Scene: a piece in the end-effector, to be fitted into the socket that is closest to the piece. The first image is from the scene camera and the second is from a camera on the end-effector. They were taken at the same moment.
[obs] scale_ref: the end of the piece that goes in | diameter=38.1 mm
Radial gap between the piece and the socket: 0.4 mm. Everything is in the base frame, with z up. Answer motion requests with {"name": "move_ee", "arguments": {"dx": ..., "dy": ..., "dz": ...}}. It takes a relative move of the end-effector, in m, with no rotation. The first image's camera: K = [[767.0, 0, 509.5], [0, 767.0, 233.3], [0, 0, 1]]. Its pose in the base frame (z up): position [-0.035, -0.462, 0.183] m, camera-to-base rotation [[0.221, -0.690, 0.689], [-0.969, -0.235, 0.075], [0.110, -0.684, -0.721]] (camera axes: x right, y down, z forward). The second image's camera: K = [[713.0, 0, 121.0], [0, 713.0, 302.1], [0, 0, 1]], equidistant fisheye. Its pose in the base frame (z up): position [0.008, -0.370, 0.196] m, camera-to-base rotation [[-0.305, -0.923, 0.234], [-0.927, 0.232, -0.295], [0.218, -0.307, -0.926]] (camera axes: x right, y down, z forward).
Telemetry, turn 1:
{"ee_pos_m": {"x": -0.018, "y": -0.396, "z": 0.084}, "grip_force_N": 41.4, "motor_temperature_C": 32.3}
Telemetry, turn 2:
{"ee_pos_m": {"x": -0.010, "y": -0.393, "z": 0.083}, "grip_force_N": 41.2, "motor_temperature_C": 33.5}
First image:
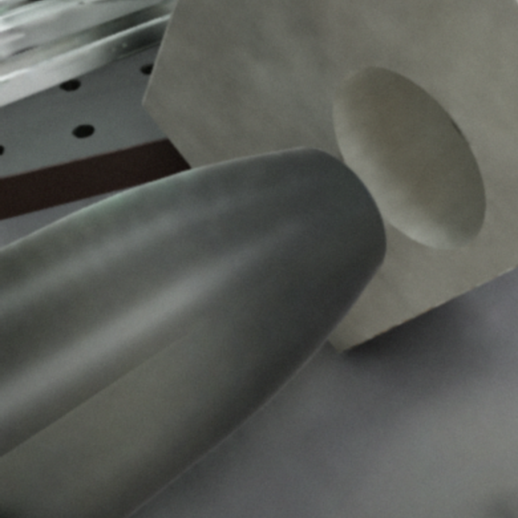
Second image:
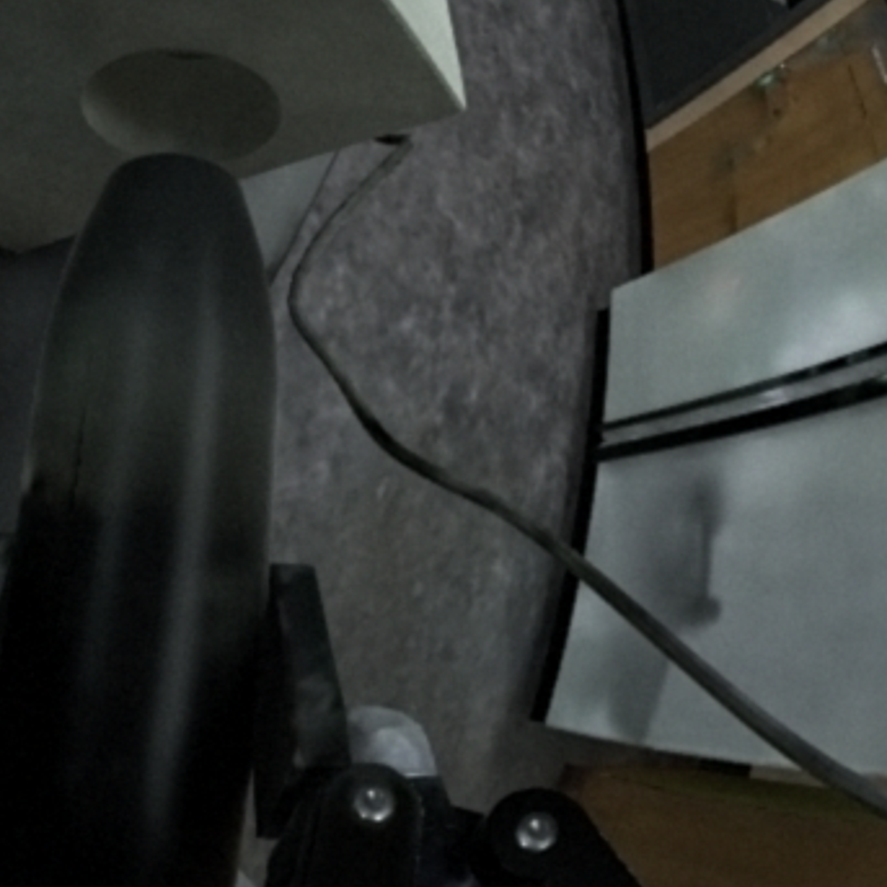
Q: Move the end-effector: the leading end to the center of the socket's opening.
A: {"name": "move_ee", "arguments": {"dx": 0.015, "dy": -0.007, "dz": 0.000}}
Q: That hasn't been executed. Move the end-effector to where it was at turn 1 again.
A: {"name": "move_ee", "arguments": {"dx": -0.008, "dy": -0.003, "dz": 0.001}}
